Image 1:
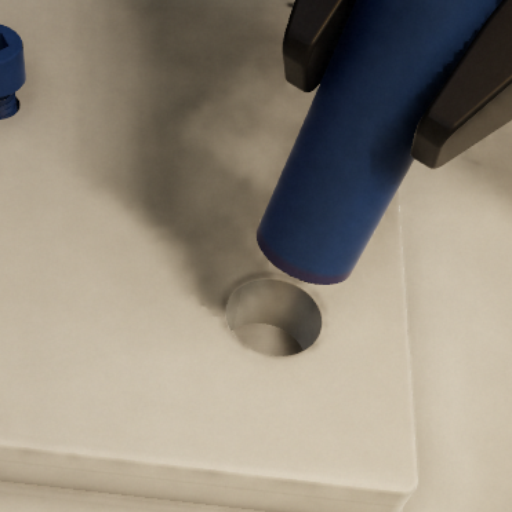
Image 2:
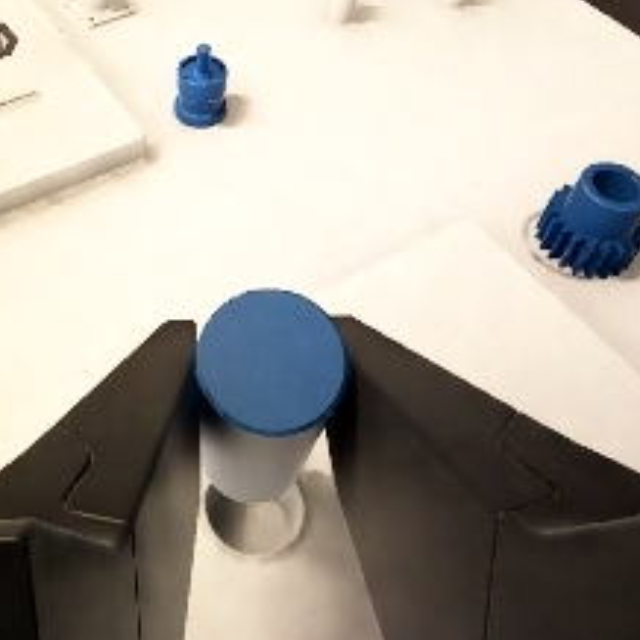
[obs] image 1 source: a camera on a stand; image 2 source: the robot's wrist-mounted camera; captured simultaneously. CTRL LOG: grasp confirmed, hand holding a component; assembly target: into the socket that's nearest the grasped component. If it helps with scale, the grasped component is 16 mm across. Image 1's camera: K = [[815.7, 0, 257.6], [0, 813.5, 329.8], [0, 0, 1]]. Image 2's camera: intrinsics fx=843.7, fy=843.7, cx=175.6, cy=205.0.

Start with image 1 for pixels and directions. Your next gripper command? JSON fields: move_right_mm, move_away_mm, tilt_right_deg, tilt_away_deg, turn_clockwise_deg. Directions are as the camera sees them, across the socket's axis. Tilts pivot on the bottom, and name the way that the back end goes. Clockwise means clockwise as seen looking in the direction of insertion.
{"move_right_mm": -1.9, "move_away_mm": 1.5, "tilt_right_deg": -8, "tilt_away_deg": -13, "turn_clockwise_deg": 0}
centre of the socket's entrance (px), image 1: [274, 315]
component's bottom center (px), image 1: [304, 251]
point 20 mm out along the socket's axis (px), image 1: [295, 238]
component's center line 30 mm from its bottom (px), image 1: [388, 79]
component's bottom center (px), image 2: [251, 450]
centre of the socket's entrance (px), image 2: [254, 505]
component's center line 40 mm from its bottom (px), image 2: [267, 381]
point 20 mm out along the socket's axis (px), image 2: [266, 452]
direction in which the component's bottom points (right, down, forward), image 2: [0.03, 0.46, 0.89]
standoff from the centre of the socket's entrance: 19.3 mm
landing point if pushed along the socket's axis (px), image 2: [241, 501]
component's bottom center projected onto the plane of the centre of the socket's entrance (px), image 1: [282, 325]
